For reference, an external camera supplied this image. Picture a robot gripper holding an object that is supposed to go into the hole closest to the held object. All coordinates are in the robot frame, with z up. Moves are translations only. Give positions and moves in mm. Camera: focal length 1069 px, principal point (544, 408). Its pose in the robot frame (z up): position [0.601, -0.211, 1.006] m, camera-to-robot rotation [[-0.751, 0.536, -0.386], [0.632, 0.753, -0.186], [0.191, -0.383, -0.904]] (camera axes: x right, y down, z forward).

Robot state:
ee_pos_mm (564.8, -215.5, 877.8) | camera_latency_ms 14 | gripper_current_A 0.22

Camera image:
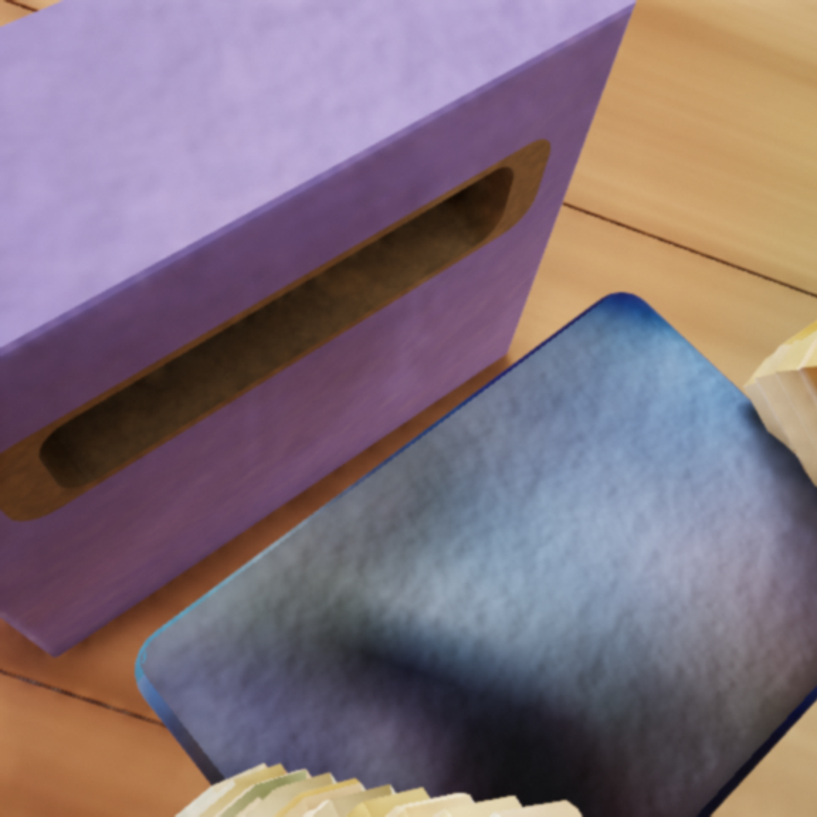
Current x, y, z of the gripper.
(564.8, -215.5, 877.8)
